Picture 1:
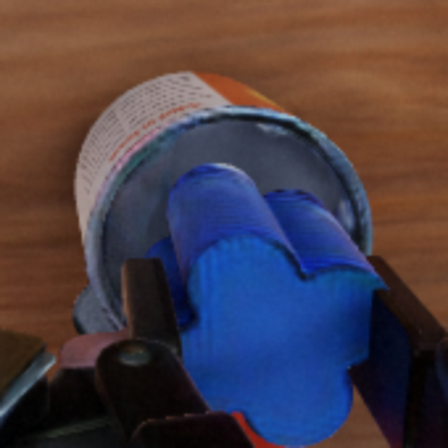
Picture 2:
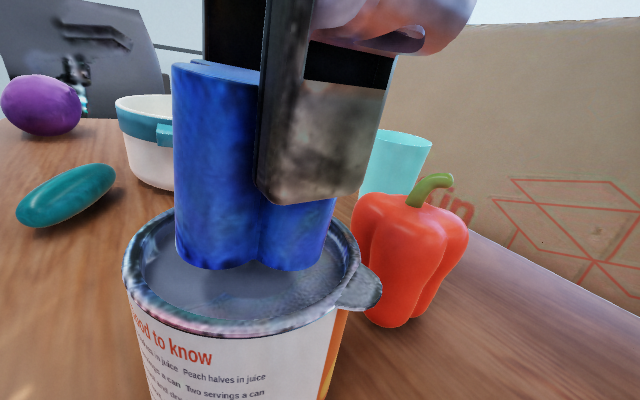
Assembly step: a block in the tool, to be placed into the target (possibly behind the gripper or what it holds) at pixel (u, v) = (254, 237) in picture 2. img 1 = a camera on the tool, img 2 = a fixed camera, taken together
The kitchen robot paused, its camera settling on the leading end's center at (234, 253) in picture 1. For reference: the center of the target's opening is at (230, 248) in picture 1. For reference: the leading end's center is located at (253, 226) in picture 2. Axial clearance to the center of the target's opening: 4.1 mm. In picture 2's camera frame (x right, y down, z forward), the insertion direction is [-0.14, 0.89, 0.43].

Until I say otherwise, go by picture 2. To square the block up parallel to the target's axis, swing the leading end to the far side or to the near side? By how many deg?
2° to the near side

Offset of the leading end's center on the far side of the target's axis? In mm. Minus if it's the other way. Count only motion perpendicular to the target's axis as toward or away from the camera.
-0.2

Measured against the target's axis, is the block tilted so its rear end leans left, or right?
Right

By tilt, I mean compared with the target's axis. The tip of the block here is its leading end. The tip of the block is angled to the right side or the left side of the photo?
It is angled to the left side.
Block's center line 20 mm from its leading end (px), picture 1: (251, 294)
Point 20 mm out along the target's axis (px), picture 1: (252, 282)
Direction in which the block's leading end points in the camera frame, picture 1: [0.02, -0.27, 0.96]
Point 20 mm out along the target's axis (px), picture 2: (256, 175)
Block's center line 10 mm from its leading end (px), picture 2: (257, 196)
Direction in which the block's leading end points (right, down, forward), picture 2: [-0.22, 0.87, 0.44]
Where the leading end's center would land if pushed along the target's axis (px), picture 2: (253, 238)
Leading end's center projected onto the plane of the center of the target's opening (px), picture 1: (230, 246)
